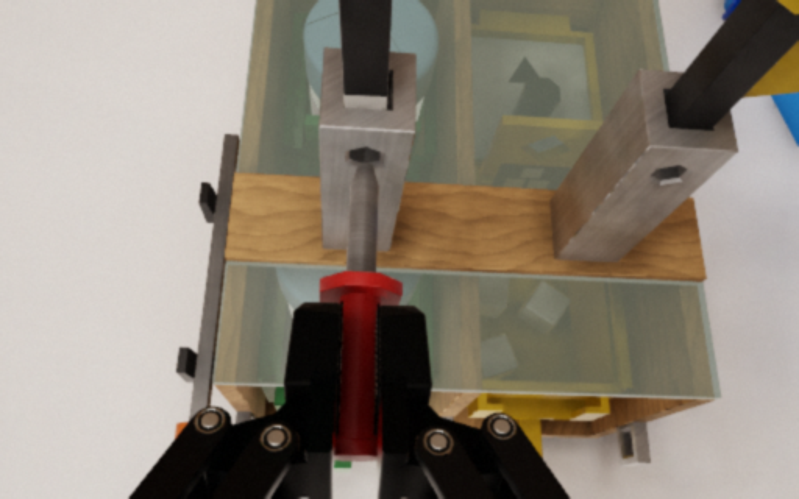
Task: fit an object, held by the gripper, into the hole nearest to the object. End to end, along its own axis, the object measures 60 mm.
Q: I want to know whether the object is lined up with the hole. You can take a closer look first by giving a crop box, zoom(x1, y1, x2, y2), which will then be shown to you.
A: zoom(240, 120, 450, 330)
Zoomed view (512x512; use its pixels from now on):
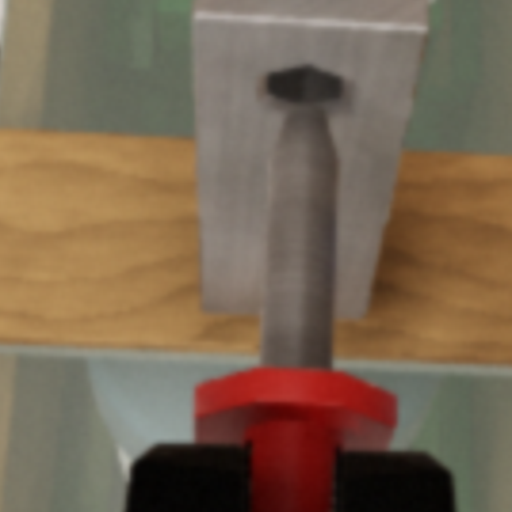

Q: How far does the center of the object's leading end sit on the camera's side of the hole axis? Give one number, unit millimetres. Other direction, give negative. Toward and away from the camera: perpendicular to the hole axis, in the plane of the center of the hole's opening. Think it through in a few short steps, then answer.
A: Leading end at (306, 110), hole at (304, 91)
Gap along the axis ≈ 4.5 mm
Pushed straight in, it lands at (307, 65)
Its miss has a component of 26.0 px closer to the camera
Scale that way ≈ 5.57 px/mm
Offset = 26.0 / 5.57 = 4.7 mm
Answer: +4.7

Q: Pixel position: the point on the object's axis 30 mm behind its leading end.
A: (293, 436)

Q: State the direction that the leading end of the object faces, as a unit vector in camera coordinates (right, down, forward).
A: [0.02, -0.92, 0.38]

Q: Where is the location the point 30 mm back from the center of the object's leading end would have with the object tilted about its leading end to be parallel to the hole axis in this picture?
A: (294, 438)

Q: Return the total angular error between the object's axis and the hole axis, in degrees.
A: 1°
